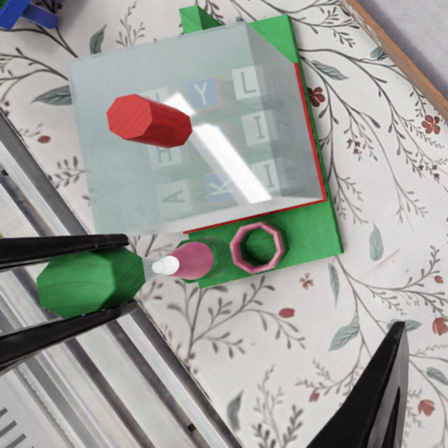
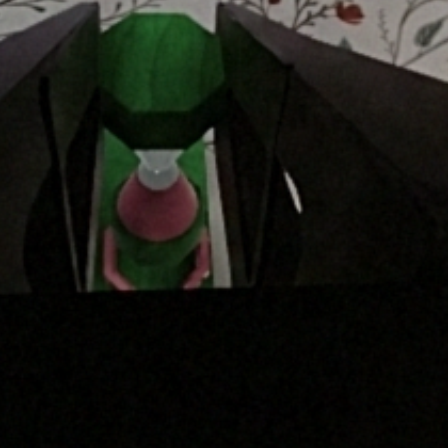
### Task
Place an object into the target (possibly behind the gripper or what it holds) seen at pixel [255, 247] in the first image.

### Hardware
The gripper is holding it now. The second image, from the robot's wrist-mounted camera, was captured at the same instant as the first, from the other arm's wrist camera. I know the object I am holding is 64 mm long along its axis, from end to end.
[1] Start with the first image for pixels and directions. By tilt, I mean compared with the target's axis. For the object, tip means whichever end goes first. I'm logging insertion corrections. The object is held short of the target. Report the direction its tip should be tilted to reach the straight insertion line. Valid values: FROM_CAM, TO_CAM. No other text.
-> TO_CAM
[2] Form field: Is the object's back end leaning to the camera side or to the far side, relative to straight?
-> The back end leans 8° to the camera side.
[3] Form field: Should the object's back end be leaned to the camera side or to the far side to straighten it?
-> The back end should be leaned 8° to the far side.
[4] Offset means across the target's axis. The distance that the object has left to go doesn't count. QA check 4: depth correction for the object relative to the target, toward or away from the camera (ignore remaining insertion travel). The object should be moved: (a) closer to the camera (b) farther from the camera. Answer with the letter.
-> a
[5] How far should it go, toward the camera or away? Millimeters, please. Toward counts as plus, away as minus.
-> +2.3 mm
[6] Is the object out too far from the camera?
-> Yes
